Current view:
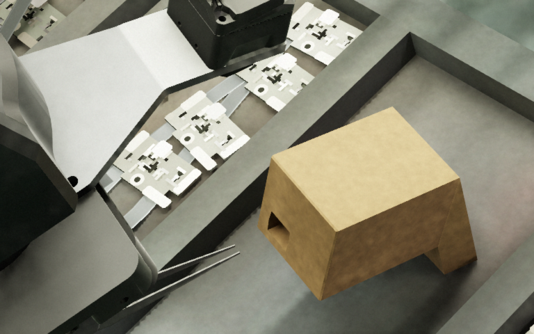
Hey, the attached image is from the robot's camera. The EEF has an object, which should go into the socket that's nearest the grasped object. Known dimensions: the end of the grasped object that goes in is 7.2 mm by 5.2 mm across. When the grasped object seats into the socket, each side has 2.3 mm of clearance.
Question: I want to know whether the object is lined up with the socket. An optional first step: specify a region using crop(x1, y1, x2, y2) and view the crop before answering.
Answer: crop(150, 140, 340, 330)
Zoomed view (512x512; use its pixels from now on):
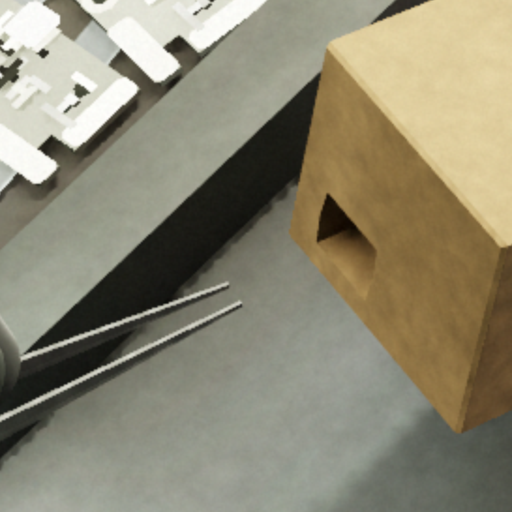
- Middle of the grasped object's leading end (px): (234, 294)
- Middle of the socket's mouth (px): (346, 246)
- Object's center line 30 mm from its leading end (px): (25, 389)
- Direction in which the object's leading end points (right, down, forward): [0.84, -0.37, 0.40]
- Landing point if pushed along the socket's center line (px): (346, 246)
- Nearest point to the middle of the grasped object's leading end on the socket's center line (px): (234, 294)
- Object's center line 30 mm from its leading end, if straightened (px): (30, 383)
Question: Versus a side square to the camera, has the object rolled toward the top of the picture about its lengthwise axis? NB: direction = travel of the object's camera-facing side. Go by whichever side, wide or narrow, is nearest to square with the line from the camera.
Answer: Yes
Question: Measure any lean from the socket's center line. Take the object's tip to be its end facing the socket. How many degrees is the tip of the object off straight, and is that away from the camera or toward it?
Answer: 5°, toward the camera
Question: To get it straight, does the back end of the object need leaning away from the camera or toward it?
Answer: Toward the camera
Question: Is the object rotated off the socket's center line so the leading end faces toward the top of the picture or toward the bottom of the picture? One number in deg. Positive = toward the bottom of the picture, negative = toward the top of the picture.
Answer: -1
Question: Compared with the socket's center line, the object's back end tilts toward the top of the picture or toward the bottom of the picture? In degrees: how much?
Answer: Down, 1 degree
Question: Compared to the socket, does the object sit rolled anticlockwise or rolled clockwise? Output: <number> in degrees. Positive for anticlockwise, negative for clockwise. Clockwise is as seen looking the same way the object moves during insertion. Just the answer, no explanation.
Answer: -9
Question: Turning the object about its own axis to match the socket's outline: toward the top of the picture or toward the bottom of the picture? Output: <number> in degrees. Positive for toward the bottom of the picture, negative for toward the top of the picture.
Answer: -9
